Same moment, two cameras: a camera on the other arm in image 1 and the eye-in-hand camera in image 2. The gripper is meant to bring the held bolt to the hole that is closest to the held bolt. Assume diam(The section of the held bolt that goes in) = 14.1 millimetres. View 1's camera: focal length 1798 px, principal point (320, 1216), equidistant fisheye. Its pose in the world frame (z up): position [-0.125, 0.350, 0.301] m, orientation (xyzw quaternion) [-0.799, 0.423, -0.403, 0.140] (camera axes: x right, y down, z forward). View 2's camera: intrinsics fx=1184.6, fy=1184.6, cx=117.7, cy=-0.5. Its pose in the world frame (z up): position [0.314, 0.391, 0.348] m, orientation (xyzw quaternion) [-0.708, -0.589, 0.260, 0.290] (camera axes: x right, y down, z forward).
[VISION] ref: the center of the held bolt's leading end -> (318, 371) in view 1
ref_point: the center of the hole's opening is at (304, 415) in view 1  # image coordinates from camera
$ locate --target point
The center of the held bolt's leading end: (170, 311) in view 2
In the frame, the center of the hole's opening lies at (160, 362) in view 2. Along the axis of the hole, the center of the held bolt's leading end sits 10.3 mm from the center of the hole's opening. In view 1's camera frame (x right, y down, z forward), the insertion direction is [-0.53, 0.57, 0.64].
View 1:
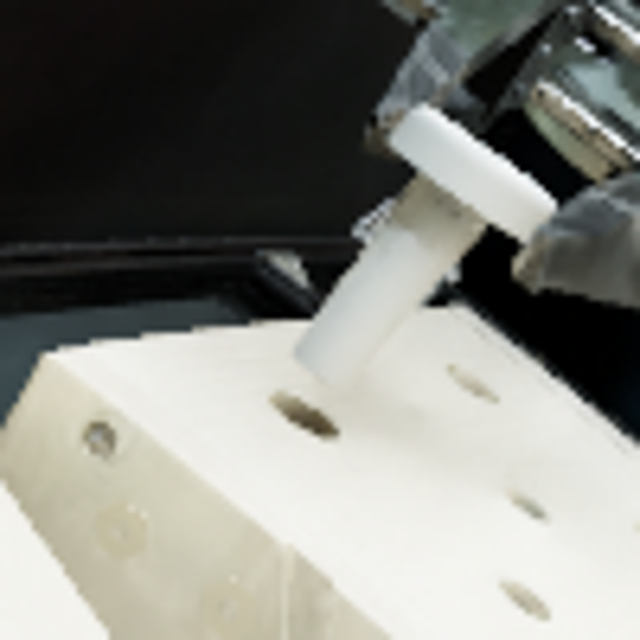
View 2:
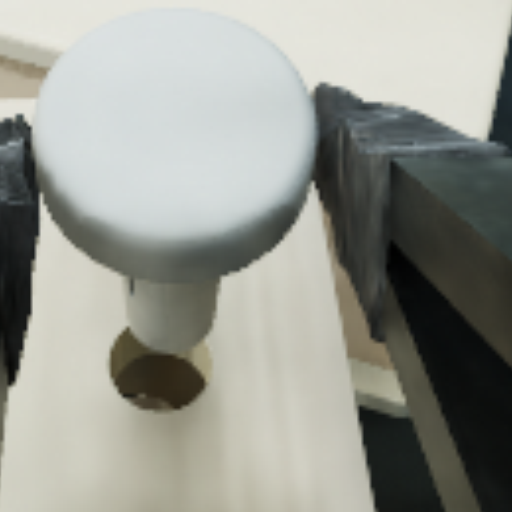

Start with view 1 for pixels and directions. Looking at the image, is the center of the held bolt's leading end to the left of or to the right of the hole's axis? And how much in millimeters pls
left, 2.6 mm
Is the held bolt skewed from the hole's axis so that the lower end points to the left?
yes
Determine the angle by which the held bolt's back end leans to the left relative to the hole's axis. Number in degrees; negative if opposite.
-3
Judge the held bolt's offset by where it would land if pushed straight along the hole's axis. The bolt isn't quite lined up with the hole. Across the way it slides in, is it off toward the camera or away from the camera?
toward
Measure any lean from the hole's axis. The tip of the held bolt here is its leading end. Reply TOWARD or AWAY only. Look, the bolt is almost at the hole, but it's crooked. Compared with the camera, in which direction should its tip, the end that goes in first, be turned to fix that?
AWAY
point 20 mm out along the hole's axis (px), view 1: (357, 338)
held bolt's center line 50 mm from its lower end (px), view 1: (470, 176)
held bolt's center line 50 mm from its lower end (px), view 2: (173, 139)
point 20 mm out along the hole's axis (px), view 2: (159, 293)
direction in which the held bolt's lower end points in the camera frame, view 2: [0.03, 0.62, 0.78]
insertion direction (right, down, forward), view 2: [0.03, 0.72, 0.70]
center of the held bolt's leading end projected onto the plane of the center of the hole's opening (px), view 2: (170, 345)
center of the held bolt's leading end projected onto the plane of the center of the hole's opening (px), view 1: (291, 411)
